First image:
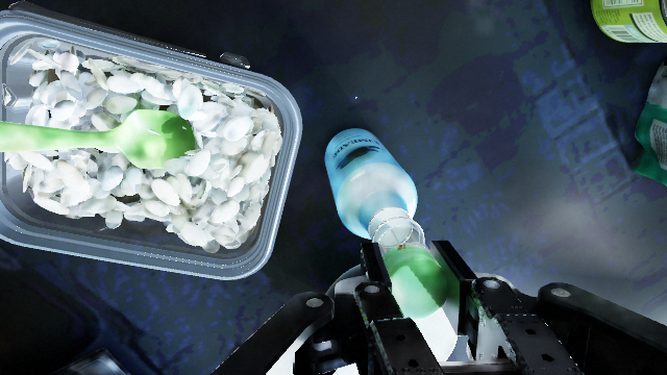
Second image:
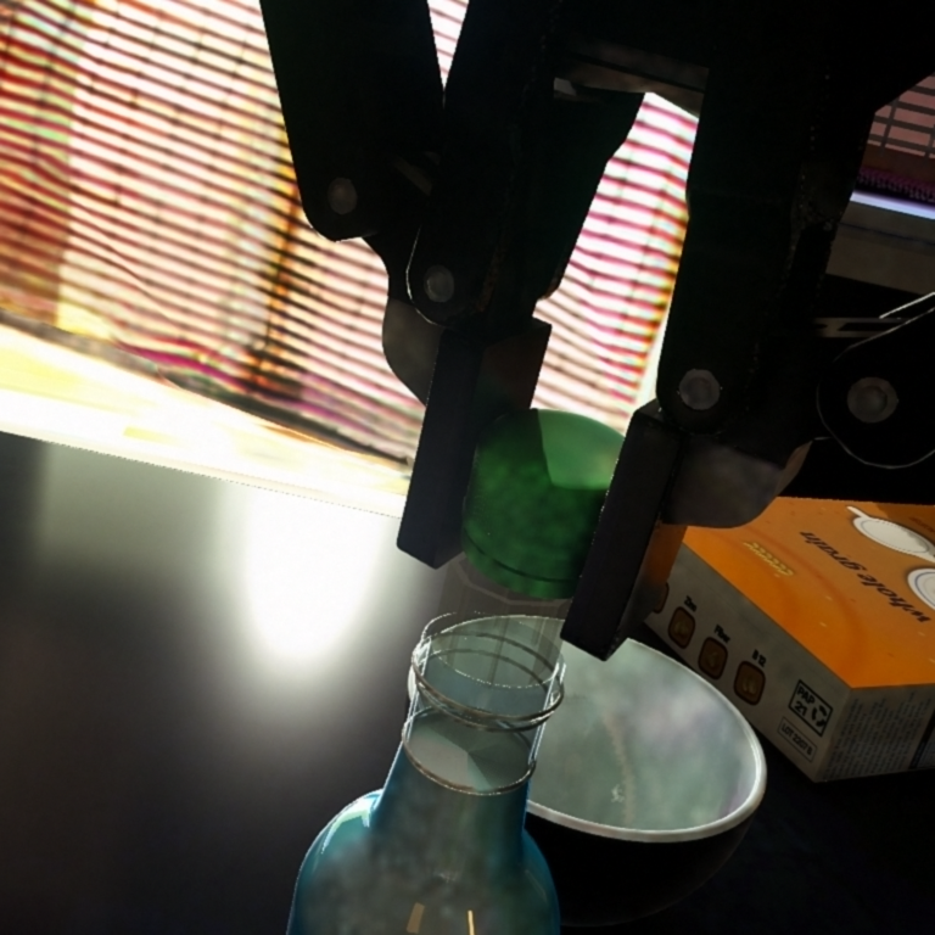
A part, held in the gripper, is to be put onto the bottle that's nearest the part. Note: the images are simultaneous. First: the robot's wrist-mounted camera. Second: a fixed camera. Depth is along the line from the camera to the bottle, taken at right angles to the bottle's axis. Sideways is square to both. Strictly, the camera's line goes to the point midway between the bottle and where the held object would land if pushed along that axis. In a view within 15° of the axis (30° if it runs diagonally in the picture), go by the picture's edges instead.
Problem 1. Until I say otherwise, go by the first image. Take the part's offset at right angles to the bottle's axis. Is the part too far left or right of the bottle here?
left

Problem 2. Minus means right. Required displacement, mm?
-2.8 mm

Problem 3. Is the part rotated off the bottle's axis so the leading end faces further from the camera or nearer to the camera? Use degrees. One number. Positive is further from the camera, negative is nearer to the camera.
13

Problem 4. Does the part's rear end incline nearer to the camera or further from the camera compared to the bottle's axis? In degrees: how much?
Nearer, 13°
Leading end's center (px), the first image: (406, 272)
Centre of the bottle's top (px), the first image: (408, 262)
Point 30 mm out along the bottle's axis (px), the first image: (431, 306)
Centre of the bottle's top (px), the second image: (513, 575)
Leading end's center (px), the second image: (538, 547)
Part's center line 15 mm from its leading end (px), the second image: (558, 467)
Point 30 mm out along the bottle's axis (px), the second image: (559, 396)
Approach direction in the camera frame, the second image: [-0.21, 0.92, 0.32]
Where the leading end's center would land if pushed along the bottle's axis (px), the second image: (530, 579)
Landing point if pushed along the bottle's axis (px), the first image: (402, 265)
